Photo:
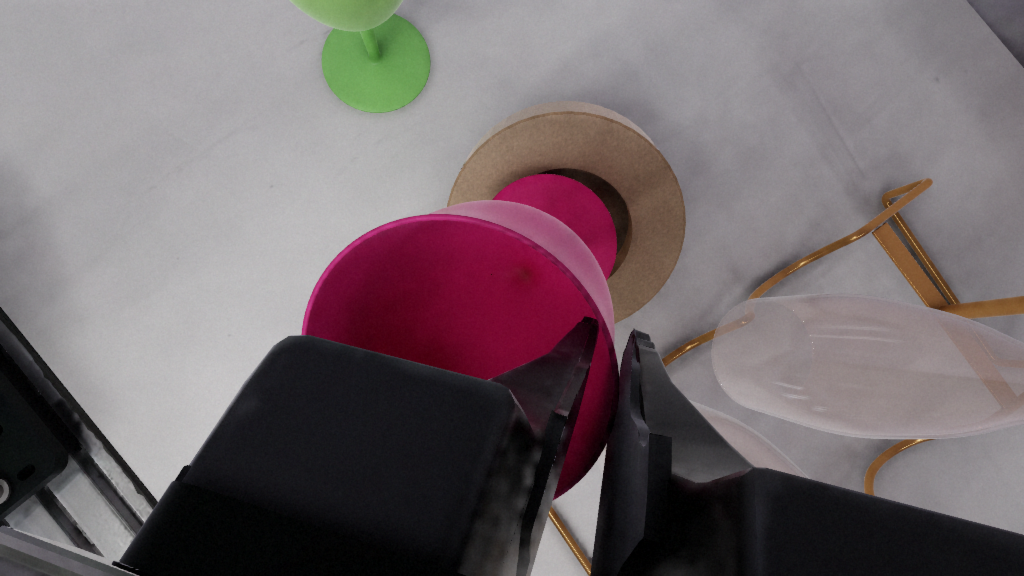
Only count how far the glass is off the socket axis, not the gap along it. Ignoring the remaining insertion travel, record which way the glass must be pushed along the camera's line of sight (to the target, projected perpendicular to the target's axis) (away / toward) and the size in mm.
Away, 2 mm
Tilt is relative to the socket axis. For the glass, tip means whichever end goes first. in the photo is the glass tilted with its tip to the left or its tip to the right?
right
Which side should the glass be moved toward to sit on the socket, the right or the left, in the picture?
right
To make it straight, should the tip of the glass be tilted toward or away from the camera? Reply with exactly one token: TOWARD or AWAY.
TOWARD
